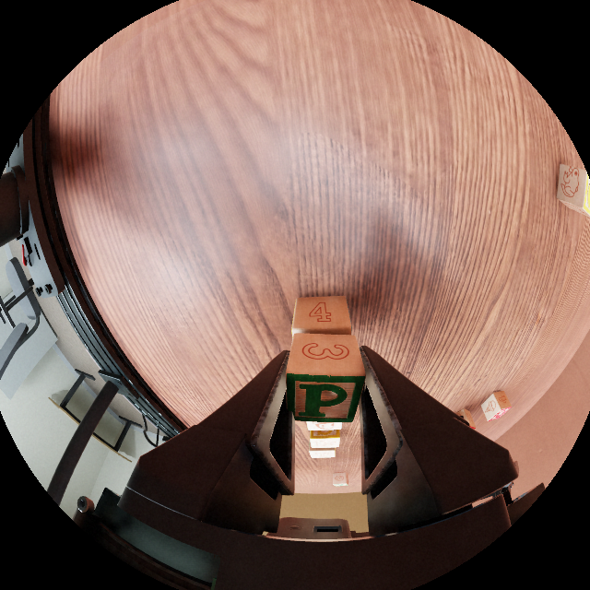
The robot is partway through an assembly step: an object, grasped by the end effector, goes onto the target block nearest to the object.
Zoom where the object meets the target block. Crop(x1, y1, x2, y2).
crop(270, 270, 430, 430)
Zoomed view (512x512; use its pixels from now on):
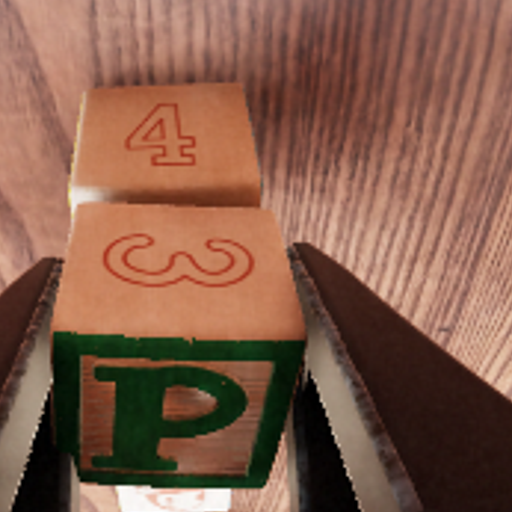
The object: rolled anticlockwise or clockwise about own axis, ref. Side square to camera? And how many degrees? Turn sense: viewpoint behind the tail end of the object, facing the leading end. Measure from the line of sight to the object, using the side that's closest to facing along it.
Clockwise, 4.9°
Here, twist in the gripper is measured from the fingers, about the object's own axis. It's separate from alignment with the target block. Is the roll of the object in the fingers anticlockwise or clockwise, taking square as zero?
Clockwise
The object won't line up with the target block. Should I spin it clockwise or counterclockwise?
Spin it 5.3° counterclockwise.
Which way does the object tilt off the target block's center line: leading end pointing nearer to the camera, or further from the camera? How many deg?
Further, 10.8°
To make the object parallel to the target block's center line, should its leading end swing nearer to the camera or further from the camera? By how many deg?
Nearer, 10.8°
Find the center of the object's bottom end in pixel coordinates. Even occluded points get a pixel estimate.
(169, 282)
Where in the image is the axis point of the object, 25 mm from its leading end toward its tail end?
(170, 397)
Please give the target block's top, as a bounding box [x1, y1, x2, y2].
[66, 183, 265, 316]
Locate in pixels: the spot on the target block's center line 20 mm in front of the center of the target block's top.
(169, 357)
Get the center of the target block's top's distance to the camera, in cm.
11.5 cm
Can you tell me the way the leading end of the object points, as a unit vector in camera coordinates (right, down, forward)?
[0.10, -0.36, 0.93]
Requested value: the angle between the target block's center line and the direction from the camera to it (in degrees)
46.2°
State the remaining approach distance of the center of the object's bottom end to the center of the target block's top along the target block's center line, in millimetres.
5.1 mm
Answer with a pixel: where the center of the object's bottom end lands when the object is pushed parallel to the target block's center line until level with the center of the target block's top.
(168, 259)
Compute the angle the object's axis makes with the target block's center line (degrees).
10.8°
